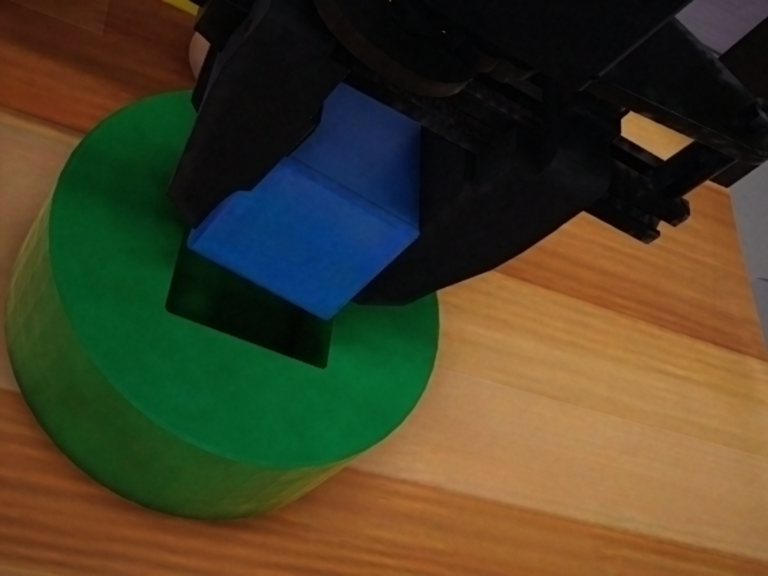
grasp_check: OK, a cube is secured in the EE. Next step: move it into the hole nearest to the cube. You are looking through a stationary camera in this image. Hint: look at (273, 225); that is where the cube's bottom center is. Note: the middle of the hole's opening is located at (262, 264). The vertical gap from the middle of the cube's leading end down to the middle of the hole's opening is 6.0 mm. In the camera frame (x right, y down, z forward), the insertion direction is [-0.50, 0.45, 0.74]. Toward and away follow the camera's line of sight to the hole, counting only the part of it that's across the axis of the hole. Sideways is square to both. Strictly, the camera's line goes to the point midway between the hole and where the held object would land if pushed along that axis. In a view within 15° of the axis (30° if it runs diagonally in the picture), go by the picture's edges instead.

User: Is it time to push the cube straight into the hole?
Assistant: Not yet. Tilt the cube's top 6° nearer to the camera, pivoting on its bottom. Turn it 6° anticlockwise, as seen from its top. Shift the cube 3.1 mm to the right and 3.7 mm nearer to the camera. Then guide it straight in.

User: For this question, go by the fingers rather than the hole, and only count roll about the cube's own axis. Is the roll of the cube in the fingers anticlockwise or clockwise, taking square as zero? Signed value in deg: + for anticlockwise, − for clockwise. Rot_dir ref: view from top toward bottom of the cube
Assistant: -6

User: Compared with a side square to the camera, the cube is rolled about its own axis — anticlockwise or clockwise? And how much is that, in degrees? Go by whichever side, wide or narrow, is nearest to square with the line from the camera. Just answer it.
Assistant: 19° anticlockwise
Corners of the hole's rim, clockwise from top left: (201, 161), (347, 224), (326, 370), (164, 310)
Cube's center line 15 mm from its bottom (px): (316, 178)
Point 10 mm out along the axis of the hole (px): (286, 237)
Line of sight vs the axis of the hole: 39°
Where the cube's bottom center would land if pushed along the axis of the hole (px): (259, 241)
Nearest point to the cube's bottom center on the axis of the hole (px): (276, 248)
